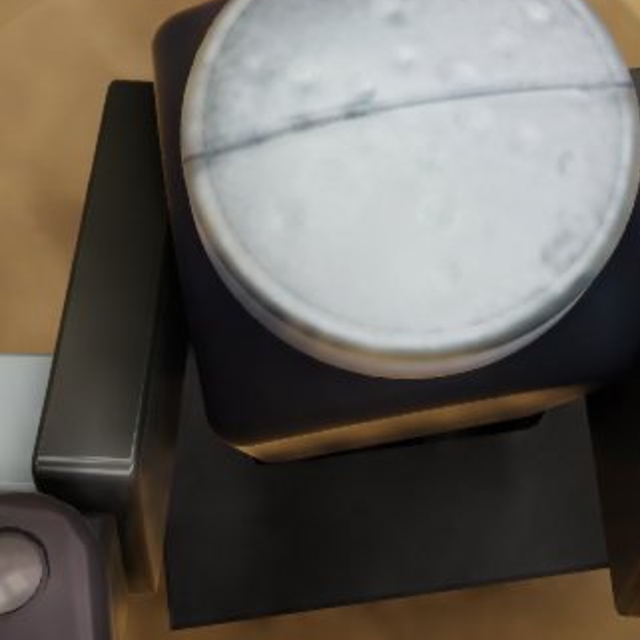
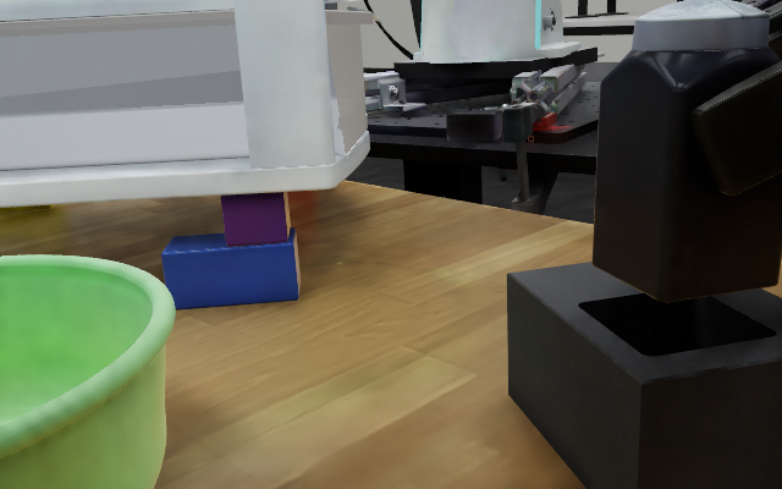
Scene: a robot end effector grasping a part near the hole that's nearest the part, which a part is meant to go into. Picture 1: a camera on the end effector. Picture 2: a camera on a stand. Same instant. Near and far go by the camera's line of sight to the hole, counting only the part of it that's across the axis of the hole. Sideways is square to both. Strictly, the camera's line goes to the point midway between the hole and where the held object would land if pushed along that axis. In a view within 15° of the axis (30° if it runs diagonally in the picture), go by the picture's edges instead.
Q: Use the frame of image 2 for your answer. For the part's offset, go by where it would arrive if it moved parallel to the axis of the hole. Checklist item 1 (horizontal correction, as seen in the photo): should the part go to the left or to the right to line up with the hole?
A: Left
